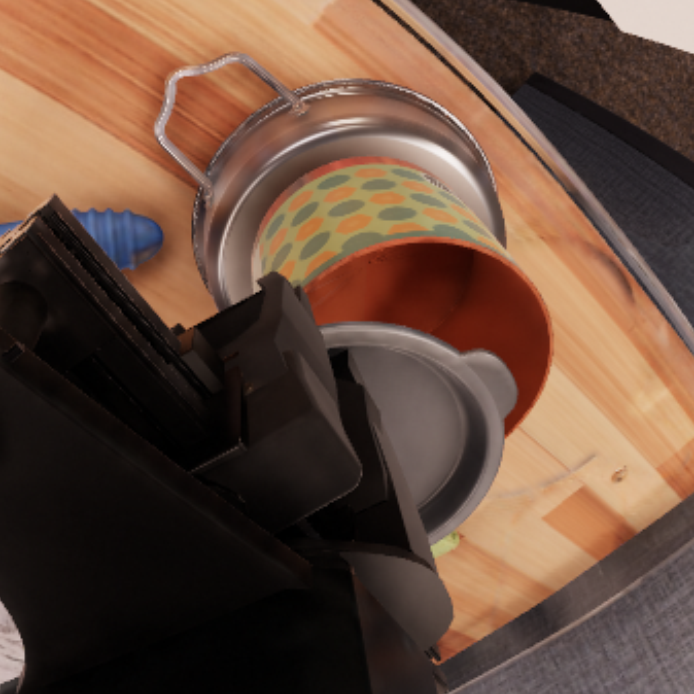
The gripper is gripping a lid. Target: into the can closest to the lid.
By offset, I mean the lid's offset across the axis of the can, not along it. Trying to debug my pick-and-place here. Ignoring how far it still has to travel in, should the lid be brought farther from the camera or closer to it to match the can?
Closer
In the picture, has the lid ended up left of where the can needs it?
Yes
